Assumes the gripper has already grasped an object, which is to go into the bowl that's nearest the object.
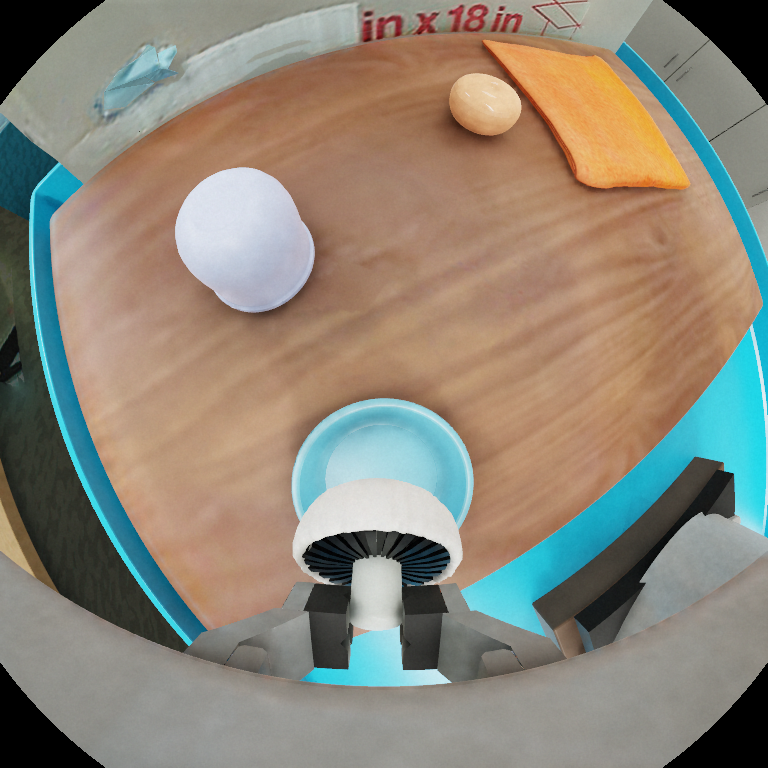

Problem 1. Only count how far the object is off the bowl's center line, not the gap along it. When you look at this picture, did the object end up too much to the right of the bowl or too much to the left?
left
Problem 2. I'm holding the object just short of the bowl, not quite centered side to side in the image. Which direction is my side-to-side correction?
Rightward.
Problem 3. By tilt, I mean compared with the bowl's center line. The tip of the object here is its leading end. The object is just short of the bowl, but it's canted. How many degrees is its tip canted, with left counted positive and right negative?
-9°
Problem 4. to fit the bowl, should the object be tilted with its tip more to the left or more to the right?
left
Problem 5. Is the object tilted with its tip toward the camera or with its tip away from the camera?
It's tilted 33° with its tip toward the camera.
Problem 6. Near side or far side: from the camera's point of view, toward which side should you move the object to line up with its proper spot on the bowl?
Far side
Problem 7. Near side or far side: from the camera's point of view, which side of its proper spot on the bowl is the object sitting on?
Near side
